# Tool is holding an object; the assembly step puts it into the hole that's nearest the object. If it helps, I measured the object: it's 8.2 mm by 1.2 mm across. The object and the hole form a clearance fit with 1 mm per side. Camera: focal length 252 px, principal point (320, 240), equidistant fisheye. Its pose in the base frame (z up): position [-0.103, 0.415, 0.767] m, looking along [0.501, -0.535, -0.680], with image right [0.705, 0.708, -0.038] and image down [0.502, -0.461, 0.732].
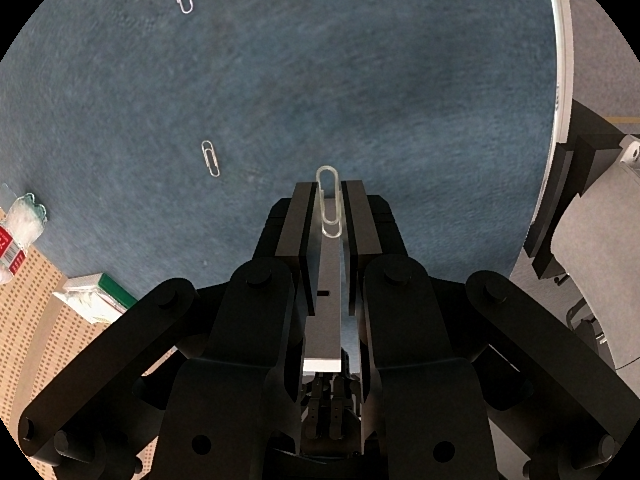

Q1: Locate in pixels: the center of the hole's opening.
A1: (318, 293)
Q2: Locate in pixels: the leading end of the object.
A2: (331, 237)
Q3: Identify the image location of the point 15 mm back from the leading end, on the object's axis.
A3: (330, 202)
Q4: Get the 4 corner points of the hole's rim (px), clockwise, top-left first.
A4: (308, 290), (328, 290), (328, 296), (308, 296)
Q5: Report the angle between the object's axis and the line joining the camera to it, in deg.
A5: 52
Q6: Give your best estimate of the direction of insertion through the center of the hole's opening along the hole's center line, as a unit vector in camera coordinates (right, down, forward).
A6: [0.07, 0.68, 0.73]
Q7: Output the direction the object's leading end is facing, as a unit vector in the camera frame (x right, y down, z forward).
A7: [0.07, 0.78, 0.63]
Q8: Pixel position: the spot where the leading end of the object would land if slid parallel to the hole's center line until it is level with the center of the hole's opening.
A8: (334, 292)
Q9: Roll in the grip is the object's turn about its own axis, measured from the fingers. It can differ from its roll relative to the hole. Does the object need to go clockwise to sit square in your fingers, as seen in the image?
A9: No
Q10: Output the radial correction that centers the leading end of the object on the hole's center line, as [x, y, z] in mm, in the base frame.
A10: [-5.1, -5.8, 0.7]
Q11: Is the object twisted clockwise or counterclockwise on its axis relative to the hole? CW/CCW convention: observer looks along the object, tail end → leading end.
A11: clockwise
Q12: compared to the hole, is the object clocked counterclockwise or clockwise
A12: clockwise
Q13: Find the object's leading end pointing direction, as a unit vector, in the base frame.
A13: [0.75, -0.64, 0.14]
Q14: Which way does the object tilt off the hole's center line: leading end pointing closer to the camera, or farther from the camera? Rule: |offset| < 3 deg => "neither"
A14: closer
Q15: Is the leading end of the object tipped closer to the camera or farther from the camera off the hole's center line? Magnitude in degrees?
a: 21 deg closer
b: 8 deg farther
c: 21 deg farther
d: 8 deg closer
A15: d
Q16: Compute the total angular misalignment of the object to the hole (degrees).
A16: 8
